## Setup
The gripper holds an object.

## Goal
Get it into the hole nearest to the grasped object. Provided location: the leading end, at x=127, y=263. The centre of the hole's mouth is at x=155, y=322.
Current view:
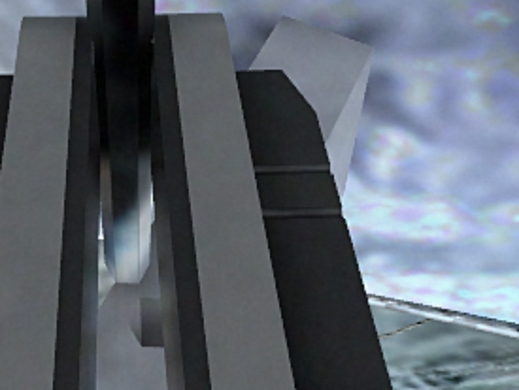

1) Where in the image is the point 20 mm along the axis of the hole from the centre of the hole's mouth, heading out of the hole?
x=155, y=231
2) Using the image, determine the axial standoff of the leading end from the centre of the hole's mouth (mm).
1.4 mm
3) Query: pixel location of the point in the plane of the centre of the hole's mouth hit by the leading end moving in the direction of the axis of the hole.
x=127, y=269
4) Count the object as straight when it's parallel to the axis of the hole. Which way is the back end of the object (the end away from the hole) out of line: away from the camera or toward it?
Toward it
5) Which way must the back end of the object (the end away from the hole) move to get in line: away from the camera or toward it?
Away from the camera
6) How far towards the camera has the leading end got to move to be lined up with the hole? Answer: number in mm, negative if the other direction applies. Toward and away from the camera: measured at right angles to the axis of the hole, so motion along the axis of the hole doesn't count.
+7.3
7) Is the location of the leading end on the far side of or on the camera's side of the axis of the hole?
far side
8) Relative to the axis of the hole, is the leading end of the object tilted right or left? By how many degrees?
left, 1 deg
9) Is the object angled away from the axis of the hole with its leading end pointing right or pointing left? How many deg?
left, 1 deg
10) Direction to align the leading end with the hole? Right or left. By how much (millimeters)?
right, 3.5 mm
